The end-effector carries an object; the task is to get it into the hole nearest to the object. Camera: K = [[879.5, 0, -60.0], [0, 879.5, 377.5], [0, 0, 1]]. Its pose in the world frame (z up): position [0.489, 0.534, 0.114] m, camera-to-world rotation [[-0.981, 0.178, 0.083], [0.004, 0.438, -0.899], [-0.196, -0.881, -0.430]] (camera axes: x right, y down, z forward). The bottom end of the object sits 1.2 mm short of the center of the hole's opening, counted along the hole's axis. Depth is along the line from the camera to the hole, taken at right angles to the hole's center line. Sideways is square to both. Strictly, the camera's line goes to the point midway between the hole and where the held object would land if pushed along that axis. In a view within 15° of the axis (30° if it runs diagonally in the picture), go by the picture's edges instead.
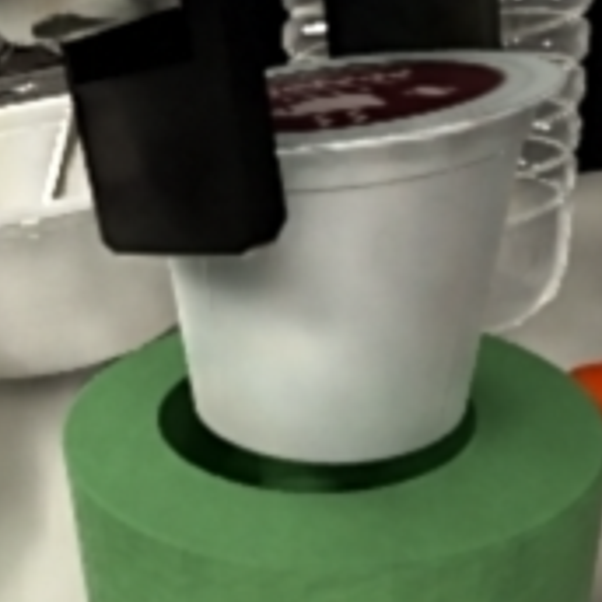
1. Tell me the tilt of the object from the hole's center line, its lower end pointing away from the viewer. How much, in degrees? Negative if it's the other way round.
-1
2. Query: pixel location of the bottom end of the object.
(322, 402)
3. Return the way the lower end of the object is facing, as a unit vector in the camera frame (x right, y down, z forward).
[0.19, 0.89, 0.42]
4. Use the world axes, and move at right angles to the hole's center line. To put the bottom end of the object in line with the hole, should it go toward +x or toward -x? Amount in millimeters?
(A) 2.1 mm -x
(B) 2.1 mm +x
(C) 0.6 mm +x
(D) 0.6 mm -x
B
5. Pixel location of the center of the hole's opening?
(306, 409)
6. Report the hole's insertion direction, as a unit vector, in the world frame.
[0.00, 0.00, -1.00]
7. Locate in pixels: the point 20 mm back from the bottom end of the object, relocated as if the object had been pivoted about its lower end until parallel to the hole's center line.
(321, 276)
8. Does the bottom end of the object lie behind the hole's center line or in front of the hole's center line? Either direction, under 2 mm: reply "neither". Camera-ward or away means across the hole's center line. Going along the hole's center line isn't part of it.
neither
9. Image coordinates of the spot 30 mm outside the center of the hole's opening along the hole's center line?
(303, 215)
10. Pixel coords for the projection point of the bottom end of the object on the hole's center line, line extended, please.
(306, 402)
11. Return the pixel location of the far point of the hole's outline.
(306, 344)
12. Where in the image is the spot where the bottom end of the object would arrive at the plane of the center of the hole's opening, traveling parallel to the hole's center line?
(323, 409)
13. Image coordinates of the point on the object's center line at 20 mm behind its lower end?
(322, 275)
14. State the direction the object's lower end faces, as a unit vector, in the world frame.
[0.01, 0.01, -1.00]
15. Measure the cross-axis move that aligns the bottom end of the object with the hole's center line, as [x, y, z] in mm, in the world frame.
[2.1, -0.9, 0.0]
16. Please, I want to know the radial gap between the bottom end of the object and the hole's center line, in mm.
2.2 mm
